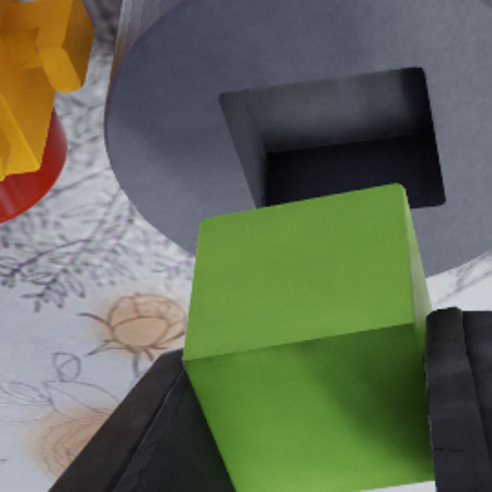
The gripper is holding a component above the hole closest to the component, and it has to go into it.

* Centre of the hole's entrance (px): [337, 151]
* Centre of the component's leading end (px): [322, 276]
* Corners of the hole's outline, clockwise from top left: [216, 93], [423, 65], [446, 204], [262, 226]
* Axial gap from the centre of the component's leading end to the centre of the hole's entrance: 24 mm
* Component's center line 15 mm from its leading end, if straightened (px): [321, 377]
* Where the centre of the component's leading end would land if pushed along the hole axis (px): [324, 141]
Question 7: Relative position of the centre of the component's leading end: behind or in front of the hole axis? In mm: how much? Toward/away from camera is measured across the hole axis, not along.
In front, 2 mm
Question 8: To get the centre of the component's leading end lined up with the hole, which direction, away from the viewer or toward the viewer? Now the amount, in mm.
Away, 2 mm
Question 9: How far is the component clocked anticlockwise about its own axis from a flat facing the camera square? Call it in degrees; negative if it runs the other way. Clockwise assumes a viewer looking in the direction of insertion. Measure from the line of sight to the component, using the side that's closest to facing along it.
+13
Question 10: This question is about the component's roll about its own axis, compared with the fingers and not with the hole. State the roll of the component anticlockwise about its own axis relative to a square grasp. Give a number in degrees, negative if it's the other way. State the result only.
+1
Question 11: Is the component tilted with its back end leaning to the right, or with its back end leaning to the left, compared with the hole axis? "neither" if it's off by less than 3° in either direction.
neither
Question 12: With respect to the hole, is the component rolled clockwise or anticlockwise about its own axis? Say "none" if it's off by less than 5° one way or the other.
none
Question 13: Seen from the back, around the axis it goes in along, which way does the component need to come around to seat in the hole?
Clockwise
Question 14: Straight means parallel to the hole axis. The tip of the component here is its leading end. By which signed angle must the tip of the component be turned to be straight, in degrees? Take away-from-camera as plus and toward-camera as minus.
-12°
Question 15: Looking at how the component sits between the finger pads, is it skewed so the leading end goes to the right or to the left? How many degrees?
0°
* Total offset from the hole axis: 3 mm
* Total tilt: 12°
